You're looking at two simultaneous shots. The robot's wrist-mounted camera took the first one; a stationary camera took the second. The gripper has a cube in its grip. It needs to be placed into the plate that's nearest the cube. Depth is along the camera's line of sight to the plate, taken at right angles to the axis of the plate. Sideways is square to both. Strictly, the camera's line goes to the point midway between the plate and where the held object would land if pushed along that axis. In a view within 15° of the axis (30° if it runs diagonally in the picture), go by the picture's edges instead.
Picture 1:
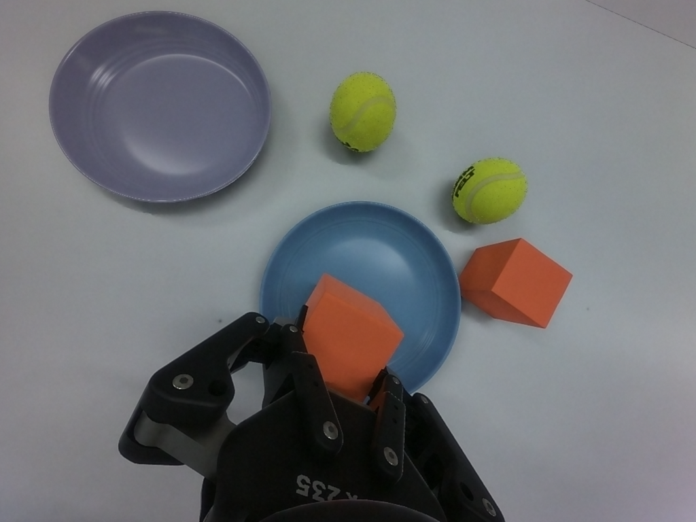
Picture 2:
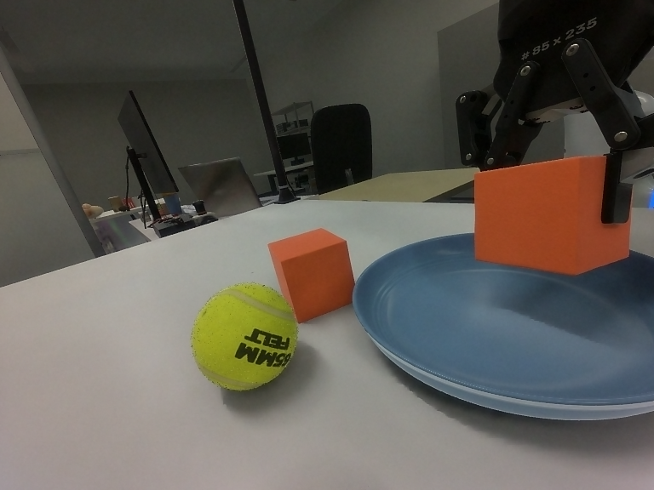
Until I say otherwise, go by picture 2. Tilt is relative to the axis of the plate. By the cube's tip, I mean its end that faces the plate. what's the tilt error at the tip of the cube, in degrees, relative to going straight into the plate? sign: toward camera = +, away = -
+12.1°
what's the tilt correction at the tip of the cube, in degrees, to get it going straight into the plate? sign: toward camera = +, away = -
-12.1°
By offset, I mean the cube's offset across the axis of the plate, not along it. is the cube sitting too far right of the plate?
yes
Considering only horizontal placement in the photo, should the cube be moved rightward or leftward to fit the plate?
It should be moved leftward.
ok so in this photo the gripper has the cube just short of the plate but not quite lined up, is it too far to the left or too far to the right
too far to the right
